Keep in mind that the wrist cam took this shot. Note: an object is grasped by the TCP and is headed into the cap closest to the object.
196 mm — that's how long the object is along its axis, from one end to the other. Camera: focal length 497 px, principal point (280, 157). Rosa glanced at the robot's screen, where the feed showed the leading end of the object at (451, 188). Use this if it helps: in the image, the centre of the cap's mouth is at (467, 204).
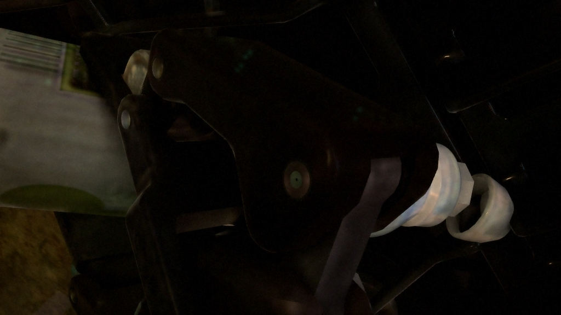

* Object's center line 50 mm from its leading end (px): (361, 174)
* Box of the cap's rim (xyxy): [448, 176, 488, 232]
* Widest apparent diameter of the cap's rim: 61 px
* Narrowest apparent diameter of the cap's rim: 33 px
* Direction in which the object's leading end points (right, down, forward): [0.89, 0.14, 0.43]
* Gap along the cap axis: 8.5 mm
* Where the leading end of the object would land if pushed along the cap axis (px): (467, 195)
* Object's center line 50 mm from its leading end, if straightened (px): (356, 141)
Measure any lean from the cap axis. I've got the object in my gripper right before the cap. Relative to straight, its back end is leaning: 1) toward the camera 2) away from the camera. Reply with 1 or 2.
1
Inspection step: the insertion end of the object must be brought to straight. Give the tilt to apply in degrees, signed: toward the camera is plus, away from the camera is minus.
18°
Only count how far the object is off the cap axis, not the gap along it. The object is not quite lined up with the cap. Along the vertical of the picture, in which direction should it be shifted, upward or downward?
Downward
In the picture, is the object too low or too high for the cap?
It's too high in the picture.
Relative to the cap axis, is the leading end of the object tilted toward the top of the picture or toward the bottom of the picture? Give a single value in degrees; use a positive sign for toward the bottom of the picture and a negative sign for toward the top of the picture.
-13
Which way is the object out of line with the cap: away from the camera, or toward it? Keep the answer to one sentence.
It is out of line away from the camera.
